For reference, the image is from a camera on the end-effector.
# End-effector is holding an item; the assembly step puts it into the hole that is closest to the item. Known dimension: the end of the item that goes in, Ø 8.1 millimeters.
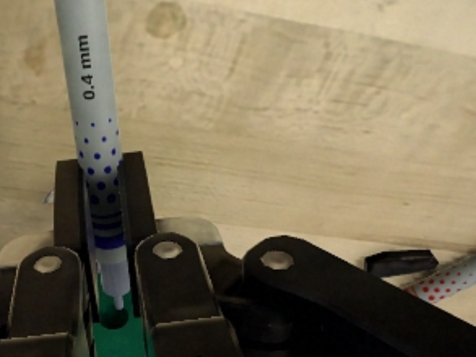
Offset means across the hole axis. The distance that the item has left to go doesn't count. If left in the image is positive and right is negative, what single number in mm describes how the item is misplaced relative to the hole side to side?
-2 mm
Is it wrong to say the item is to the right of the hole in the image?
No
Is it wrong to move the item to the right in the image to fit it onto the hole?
Yes
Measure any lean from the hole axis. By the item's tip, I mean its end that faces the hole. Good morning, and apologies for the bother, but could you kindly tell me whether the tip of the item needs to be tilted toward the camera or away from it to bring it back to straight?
Away
